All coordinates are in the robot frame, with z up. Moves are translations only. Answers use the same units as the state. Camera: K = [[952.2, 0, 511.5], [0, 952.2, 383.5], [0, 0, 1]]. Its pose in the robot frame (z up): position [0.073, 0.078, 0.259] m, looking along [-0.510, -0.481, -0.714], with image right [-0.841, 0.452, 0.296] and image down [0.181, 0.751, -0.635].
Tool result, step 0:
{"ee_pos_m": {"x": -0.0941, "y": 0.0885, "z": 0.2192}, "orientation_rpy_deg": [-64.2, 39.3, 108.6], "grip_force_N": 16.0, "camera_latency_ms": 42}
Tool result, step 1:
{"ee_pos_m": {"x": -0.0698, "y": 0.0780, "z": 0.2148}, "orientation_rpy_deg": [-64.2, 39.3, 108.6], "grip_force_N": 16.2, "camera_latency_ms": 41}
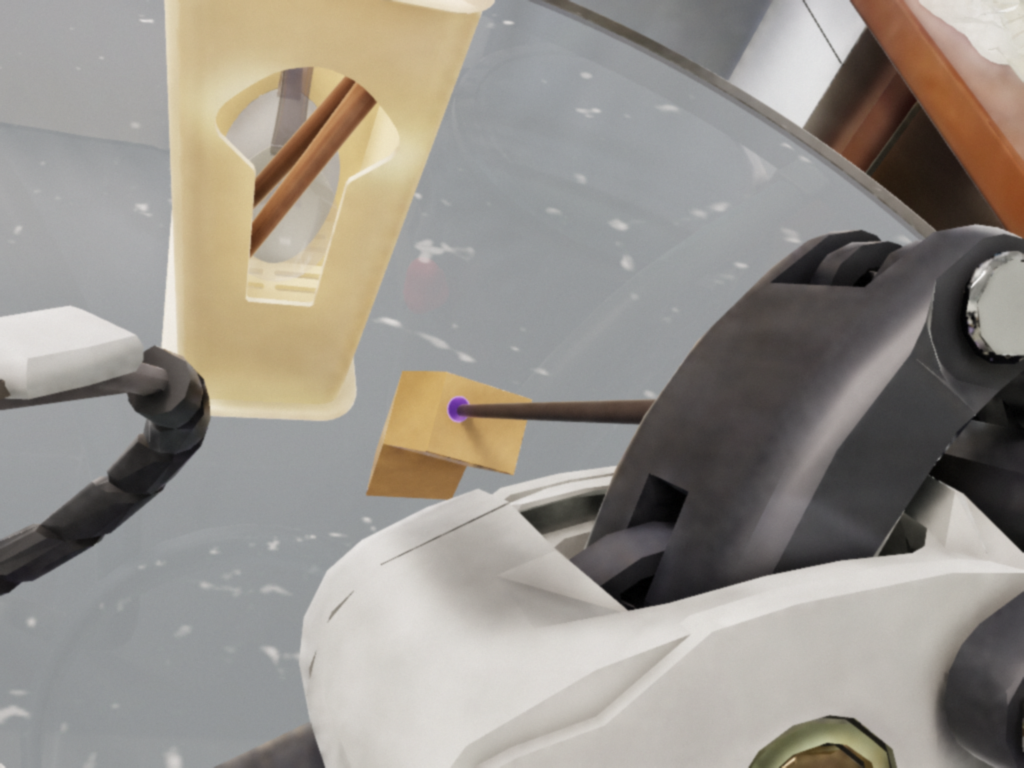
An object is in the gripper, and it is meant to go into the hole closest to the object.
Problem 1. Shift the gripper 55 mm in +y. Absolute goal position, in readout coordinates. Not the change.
{"x": -0.0698, "y": 0.1330, "z": 0.2148}
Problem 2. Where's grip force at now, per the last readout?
16.2 N
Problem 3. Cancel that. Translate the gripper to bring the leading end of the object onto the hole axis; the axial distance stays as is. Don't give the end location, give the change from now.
{"x": 0.0005, "y": -0.0004, "z": 0.0004}
